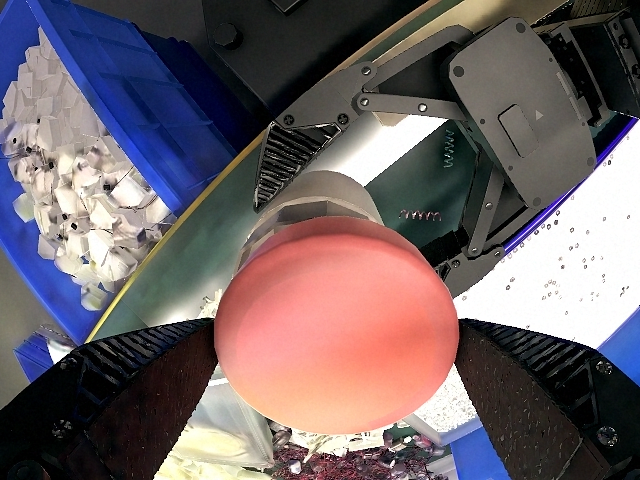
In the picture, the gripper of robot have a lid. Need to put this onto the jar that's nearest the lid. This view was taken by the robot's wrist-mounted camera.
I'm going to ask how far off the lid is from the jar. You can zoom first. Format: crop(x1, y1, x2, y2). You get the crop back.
crop(190, 80, 520, 410)
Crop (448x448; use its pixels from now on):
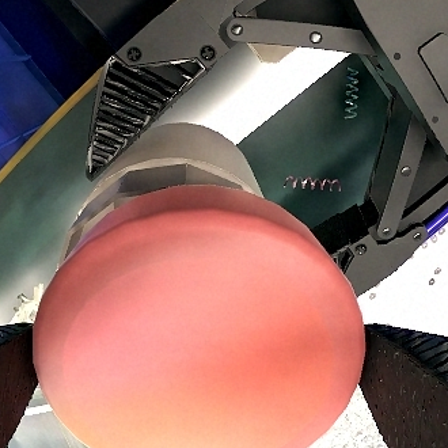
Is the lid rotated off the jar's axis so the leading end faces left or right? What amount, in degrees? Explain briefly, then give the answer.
Leading end at (198, 323)
20 mm back along its center line: (198, 365)
If it were straight, that would be at (198, 371)
The difference has a component of 0.1 px right
At about 4.19 px/mm, that's 0.1 / 4.19 = 0.0 mm
Its back end leans asin(0.0 / 20) = 0° that way
Final answer: 0°
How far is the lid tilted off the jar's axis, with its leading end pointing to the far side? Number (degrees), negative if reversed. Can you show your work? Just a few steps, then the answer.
Leading end at (198, 323)
20 mm back along its center line: (198, 365)
If it were straight, that would be at (198, 371)
The difference has a component of 5.4 px to the near side
At about 3.05 px/mm, that's 5.4 / 3.05 = 1.8 mm
Its back end leans asin(1.8 / 20) = 5° that way, so its leading end points to the far side
Final answer: 5
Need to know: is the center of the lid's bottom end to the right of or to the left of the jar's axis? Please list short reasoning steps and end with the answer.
Leading end at (198, 323), jar at (169, 300)
Gap along the axis ≈ 10.8 mm
Pushed straight on, it lands at (199, 302)
Its miss has a component of 29.5 px right
Scale that way ≈ 3.32 px/mm
Offset = 29.5 / 3.32 = 8.9 mm
Final answer: right
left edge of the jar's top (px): (54, 290)
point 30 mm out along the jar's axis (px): (161, 366)
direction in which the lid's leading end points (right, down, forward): [0.05, -0.28, 0.96]
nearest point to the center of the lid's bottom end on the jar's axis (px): (167, 321)
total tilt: 5°
